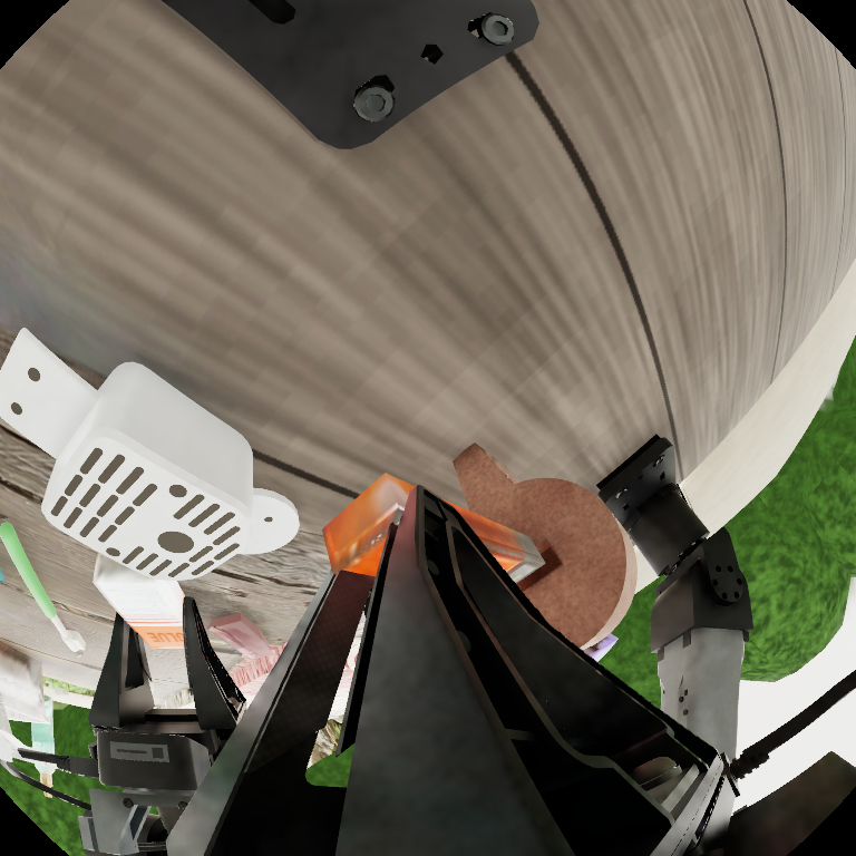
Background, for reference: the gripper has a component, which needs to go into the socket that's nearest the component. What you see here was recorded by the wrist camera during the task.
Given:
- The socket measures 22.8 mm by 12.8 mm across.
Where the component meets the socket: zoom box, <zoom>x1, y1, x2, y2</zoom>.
<zoom>460, 490, 610, 640</zoom>
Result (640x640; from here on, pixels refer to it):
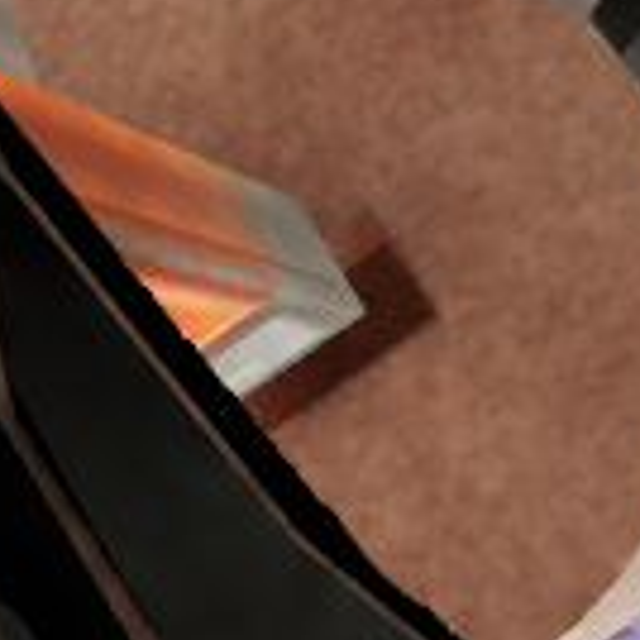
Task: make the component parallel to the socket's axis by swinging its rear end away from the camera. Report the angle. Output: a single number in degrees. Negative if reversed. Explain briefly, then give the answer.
If it were straight, the component would be seen about 26° from end-on
It's seen about 25° from end-on
Its rear end leans 26 - 25 = 1° nearer to the camera, so its leading end points further from the camera
Answer: +1
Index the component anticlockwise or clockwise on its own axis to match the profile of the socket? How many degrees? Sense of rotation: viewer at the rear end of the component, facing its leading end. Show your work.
Across its leading end, its midline runs from x=130, y=395 to x=331, y=254
Matched to the socket, that would run from x=130, y=396 to x=331, y=254
So it's rolled about 0°
Answer: 0°
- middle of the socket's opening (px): x=303, y=330
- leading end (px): x=229, y=327
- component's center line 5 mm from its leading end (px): x=204, y=322
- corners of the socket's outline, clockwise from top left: x=176, y=342, x=369, y=204, x=439, y=315, x=236, y=454
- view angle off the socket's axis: 23°
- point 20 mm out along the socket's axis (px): x=212, y=302
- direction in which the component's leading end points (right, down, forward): [0.60, 0.40, 0.70]
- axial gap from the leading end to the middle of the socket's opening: 12.5 mm
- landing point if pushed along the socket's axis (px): x=284, y=343
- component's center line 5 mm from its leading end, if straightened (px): x=204, y=320
